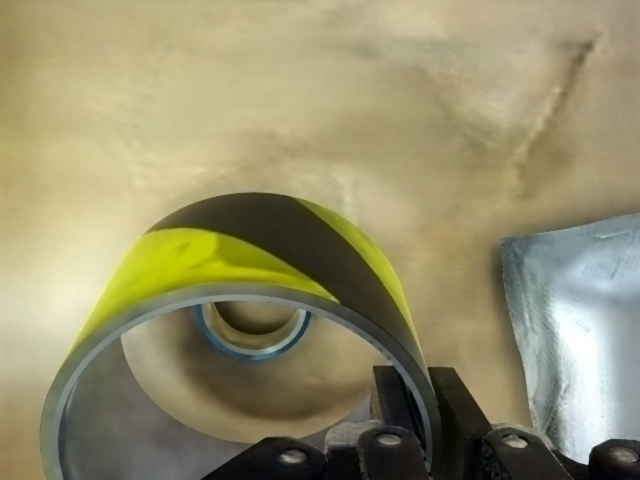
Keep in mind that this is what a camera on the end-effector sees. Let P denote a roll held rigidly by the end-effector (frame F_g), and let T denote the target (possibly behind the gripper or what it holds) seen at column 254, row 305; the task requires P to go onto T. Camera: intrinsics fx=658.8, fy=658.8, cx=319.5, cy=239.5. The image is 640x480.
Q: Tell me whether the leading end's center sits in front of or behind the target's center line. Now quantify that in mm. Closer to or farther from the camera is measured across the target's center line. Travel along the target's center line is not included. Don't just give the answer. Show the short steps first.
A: Leading end at (258, 334), target at (254, 305)
Gap along the axis ≈ 8.0 mm
Pushed straight on, it lands at (259, 324)
Its miss has a component of 17.8 px away from the viewer
Scale that way ≈ 3.19 px/mm
Offset = 17.8 / 3.19 = 5.6 mm
Final answer: behind, 5.6 mm
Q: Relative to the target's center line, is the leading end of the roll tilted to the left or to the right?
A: left
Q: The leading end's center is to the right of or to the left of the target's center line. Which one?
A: right
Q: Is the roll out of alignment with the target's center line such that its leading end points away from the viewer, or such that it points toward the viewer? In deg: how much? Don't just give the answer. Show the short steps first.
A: Leading end at (258, 334)
30 mm back along its center line: (251, 397)
If it were straight, that would be at (250, 378)
The difference has a component of 20.2 px away from the viewer
At about 3.81 px/mm, that's 20.2 / 3.81 = 5.3 mm
Its rear end leans asin(5.3 / 30) = 10° that way, so its leading end points toward the viewer
Final answer: toward, 10°
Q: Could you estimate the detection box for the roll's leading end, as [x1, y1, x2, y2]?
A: [104, 192, 407, 453]
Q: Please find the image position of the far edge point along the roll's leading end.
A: (234, 452)
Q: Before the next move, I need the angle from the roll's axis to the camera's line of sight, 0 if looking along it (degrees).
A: 31°
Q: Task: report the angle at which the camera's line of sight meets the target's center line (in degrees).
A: 19°
